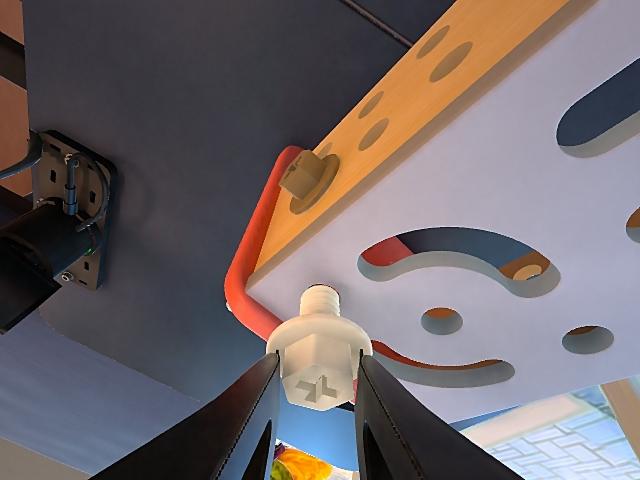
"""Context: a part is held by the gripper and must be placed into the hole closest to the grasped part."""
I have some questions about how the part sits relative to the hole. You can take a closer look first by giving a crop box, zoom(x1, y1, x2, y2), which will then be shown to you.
zoom(180, 210, 410, 440)
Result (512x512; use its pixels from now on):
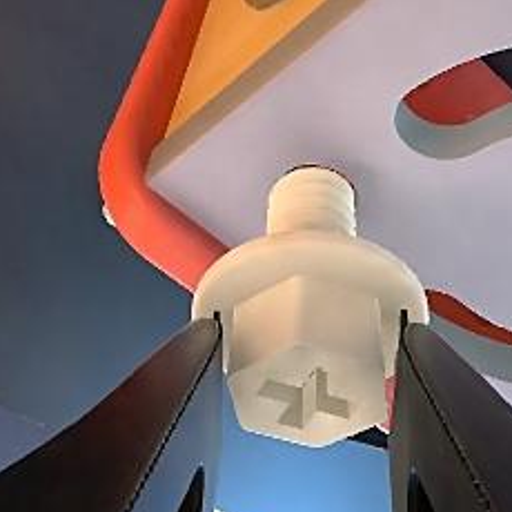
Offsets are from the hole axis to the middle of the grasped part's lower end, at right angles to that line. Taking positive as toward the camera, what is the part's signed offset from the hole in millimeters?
+7.0 mm
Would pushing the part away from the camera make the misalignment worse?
No
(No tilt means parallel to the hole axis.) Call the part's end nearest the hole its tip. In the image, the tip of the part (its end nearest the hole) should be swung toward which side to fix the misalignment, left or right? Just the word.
right
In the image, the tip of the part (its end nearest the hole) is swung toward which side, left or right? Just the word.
left
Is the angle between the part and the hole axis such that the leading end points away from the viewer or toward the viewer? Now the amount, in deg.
5° away
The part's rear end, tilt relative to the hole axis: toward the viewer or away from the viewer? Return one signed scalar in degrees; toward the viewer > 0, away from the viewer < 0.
5
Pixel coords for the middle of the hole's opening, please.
(317, 197)
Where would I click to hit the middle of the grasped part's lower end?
(313, 191)
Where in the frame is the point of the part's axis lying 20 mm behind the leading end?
(313, 284)
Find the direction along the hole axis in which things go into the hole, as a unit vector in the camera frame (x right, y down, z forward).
[0.20, -0.57, 0.80]
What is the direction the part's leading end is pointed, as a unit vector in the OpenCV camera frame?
[0.01, -0.54, 0.84]
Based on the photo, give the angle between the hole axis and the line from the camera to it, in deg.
46
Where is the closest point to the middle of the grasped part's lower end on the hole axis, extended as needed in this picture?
(311, 219)
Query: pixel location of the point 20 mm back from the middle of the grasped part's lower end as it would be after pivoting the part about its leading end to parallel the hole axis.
(287, 285)
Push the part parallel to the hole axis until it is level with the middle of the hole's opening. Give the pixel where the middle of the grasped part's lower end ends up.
(320, 168)
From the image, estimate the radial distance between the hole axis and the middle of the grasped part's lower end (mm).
7.1
